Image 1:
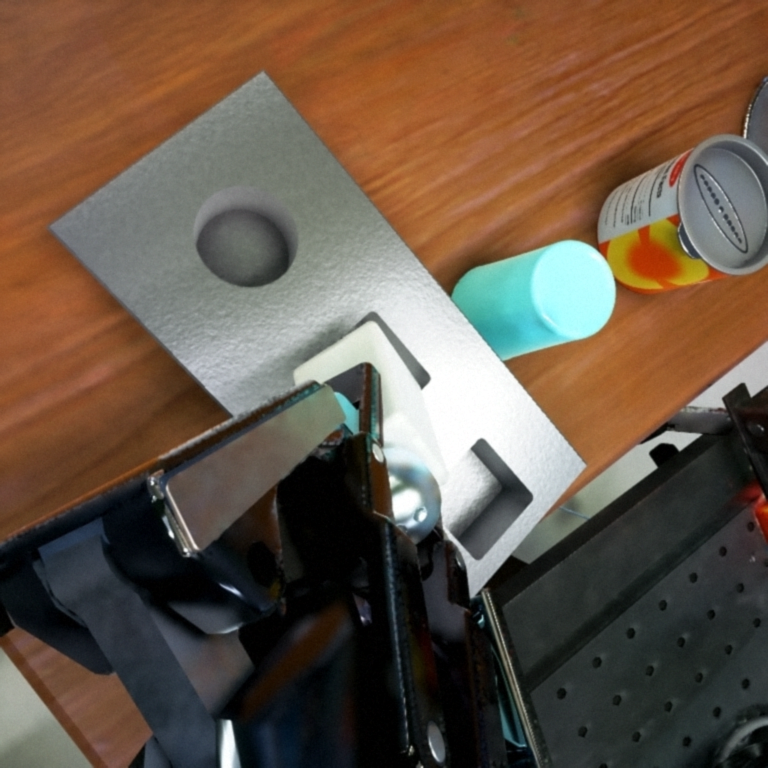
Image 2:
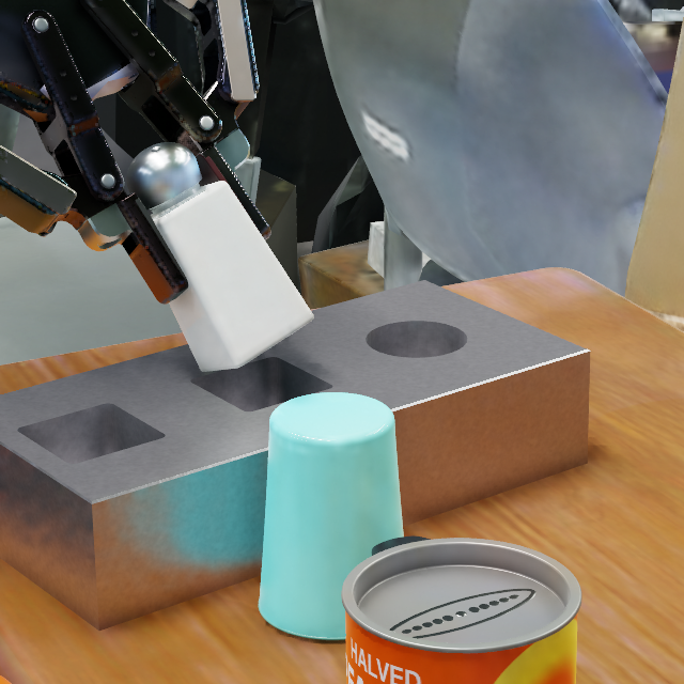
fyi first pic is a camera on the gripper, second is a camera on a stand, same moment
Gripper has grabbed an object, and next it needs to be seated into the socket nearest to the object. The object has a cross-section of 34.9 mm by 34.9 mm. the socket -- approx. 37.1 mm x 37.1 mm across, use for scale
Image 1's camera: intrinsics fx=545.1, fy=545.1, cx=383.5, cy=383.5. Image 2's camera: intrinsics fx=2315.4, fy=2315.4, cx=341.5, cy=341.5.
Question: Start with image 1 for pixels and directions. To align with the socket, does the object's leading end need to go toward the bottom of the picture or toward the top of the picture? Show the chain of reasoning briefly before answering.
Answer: Leading end at (358, 380), socket at (370, 375)
Gap along the axis ≈ 10.9 mm
Pushed straight in, it lands at (350, 380)
Its miss has a component of 5.0 px toward the bottom of the picture
Scale that way ≈ 2.59 px/mm
Offset = 5.0 / 2.59 = 1.9 mm
Final answer: Up

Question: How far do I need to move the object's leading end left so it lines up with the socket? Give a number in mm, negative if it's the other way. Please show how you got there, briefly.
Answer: Leading end at (358, 380), socket at (370, 375)
Gap along the axis ≈ 10.9 mm
Pushed straight in, it lands at (350, 380)
Its miss has a component of 20.0 px left
Scale that way ≈ 2.5 px/mm
Offset = 20.0 / 2.5 = 8.0 mm
Final answer: -8.0

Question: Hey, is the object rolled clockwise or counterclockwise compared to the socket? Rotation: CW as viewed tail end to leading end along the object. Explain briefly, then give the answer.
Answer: Across its leading end, its midline runs from (318, 405) to (398, 354)
Matched to the socket, that would run from (320, 407) to (396, 351)
So it's rolled about 4° clockwise
Final answer: Clockwise

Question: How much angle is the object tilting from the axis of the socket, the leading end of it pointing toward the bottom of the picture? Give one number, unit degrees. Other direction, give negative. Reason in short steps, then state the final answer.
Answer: Leading end at (358, 380)
50 mm back along its center line: (379, 460)
If it were straight, that would be at (403, 375)
The difference has a component of 84.9 px toward the bottom of the picture
At about 3.56 px/mm, that's 84.9 / 3.56 = 23.8 mm
Its tail end leans asin(23.8 / 50) = 28° that way, so its leading end points toward the top of the picture
Final answer: -28
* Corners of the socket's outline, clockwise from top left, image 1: (303, 372), (373, 308), (433, 378), (368, 443)
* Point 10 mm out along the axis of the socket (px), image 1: (378, 375)
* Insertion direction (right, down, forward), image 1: [-0.30, 0.02, 0.95]
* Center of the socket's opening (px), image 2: (261, 383)
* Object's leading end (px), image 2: (258, 346)
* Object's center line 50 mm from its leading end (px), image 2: (188, 221)
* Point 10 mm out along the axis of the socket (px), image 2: (260, 356)
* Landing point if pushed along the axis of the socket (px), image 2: (259, 374)

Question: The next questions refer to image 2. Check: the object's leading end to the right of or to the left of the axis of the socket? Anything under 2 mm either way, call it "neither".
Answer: neither
